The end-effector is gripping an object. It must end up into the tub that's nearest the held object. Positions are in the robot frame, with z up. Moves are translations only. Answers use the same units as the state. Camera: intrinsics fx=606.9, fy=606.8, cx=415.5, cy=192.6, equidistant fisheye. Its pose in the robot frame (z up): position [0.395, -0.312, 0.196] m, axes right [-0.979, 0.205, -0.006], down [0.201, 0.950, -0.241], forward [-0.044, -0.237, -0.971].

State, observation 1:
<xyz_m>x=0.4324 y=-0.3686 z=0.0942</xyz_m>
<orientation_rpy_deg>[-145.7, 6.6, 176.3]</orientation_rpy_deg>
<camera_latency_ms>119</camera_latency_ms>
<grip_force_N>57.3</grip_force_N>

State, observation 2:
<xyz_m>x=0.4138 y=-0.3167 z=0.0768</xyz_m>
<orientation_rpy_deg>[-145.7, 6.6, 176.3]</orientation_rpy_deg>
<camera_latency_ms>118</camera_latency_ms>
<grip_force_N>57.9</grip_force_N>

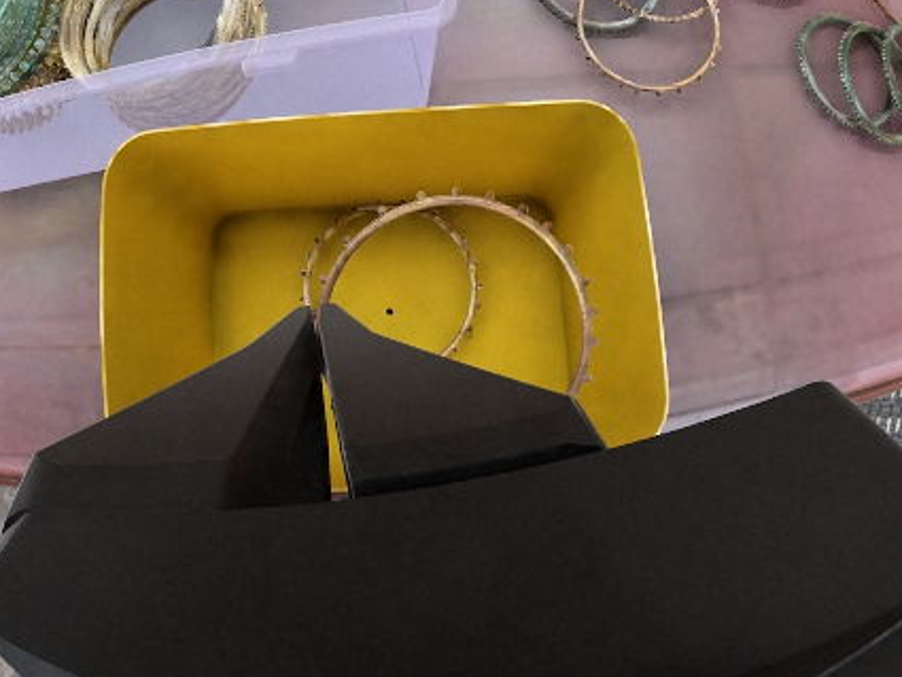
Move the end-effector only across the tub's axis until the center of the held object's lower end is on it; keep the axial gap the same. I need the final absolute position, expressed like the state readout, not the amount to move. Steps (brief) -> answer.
Now at x=0.4138 y=-0.3167 z=0.0768
Move by x=0.0153 y=-0.0115 z=0.0000
x: 0.4138 + 0.0153 = 0.4291
y: -0.3167 - 0.0115 = -0.3282
z: 0.0768 + 0.0000 = 0.0768
Answer: x=0.4291 y=-0.3282 z=0.0768
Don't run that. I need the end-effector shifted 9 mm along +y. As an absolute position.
x=0.4138 y=-0.3077 z=0.0768
